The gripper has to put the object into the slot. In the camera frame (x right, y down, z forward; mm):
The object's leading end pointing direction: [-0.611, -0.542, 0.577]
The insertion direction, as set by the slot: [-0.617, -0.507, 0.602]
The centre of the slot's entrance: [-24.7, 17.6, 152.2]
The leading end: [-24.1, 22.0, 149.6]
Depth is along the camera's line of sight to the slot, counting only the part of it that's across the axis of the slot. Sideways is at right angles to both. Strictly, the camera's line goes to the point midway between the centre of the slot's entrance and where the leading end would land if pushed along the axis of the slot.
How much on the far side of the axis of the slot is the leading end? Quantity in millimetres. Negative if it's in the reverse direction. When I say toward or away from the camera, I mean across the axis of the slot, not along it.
0.7
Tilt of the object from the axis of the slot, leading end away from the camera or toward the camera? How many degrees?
2° toward
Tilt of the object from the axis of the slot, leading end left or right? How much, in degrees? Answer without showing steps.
1° right
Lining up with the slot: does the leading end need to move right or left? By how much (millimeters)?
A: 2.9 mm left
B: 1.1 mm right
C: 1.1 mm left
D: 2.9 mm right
D
